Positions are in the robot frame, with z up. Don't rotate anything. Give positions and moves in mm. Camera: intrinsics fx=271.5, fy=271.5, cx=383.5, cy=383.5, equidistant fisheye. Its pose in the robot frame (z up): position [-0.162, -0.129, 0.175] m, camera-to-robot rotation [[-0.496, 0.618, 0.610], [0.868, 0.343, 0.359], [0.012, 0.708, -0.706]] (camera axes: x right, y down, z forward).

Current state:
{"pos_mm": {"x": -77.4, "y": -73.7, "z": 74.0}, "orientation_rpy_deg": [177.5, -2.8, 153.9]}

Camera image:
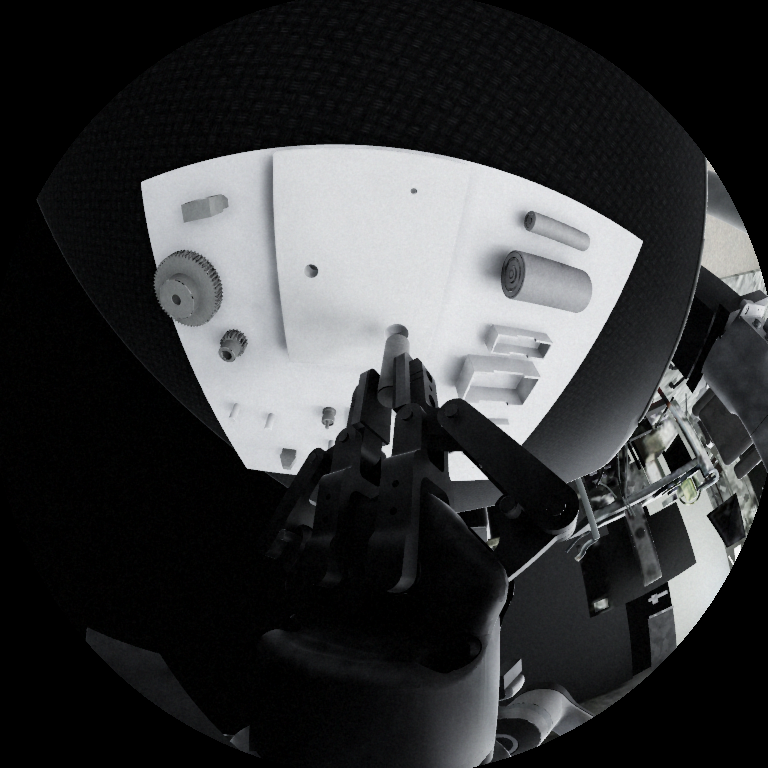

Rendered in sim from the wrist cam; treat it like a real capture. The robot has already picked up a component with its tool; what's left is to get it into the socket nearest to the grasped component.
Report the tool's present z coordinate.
74.0 mm
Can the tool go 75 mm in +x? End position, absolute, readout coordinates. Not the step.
{"x": -2.4, "y": -73.7, "z": 74.0}
